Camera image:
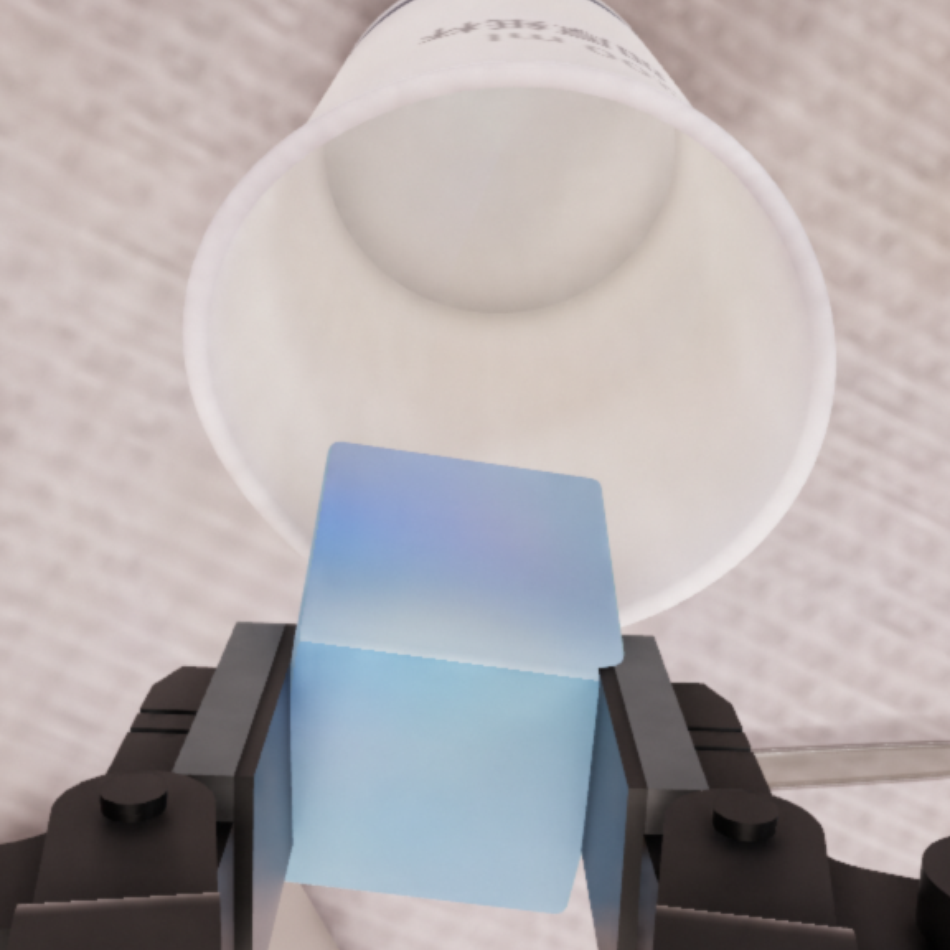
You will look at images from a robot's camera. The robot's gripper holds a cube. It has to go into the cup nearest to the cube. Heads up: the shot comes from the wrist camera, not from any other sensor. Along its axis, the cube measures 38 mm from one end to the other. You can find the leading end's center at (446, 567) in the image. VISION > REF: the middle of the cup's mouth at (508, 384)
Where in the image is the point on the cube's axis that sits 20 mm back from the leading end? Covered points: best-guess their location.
(442, 671)
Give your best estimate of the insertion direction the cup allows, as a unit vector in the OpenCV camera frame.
[-0.02, -0.48, 0.88]
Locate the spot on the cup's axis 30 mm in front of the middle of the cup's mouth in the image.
(517, 525)
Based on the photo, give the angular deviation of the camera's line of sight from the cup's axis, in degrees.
28
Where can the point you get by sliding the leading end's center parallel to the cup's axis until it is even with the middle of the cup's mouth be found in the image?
(446, 551)
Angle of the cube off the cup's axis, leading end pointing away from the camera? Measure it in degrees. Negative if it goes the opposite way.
0
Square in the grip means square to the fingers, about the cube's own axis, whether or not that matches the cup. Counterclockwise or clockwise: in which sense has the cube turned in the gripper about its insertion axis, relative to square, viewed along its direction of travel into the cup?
Clockwise
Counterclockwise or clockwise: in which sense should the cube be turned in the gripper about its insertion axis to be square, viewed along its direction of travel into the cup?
Counterclockwise
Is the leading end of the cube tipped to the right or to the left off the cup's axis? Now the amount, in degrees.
1 degree right
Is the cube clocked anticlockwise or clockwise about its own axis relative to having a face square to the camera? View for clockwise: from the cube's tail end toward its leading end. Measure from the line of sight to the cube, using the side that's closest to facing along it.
Clockwise
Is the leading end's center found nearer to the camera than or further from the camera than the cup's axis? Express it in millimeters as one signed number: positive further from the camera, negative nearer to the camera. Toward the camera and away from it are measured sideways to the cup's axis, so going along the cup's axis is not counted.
23.3
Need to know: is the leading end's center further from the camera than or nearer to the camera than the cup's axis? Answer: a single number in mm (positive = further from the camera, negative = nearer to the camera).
23.3
